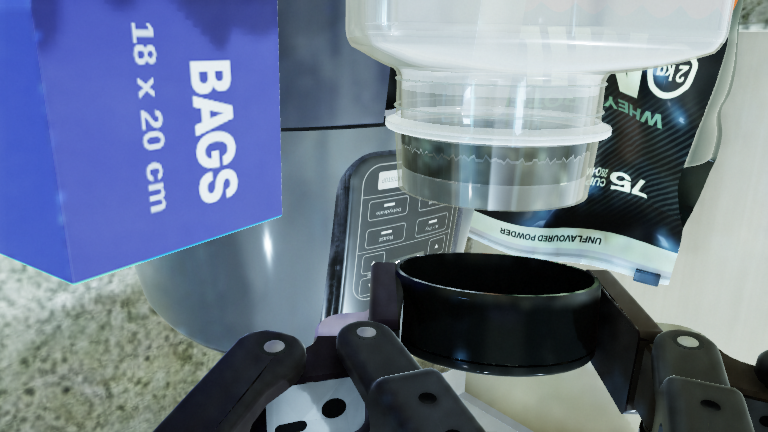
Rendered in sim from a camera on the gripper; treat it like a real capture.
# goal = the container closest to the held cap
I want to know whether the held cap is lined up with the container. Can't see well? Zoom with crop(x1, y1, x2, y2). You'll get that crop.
crop(350, 82, 700, 432)
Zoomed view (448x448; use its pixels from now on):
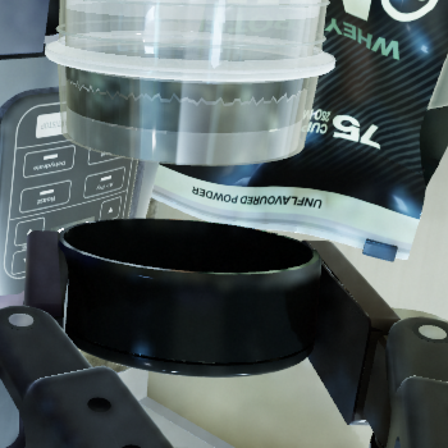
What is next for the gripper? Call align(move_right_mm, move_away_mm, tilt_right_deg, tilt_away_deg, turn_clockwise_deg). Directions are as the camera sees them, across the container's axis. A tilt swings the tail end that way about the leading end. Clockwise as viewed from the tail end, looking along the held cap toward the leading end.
align(-2.6, 0.5, -1, 9, 0)
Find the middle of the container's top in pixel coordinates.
(179, 133)
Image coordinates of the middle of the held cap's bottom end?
(184, 241)
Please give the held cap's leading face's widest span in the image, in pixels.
266 px
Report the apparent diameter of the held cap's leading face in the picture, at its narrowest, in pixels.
54 px
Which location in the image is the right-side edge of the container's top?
(305, 141)
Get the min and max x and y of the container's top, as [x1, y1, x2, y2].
[61, 110, 304, 165]
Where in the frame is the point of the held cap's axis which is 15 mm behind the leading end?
(180, 310)
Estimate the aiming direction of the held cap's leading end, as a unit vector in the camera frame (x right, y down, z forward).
[0.04, -0.99, -0.12]
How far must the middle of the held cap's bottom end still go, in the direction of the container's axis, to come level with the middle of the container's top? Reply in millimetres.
23 mm
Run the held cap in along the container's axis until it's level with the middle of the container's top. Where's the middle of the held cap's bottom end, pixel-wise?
(192, 135)
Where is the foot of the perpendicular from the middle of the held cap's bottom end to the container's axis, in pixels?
(172, 239)
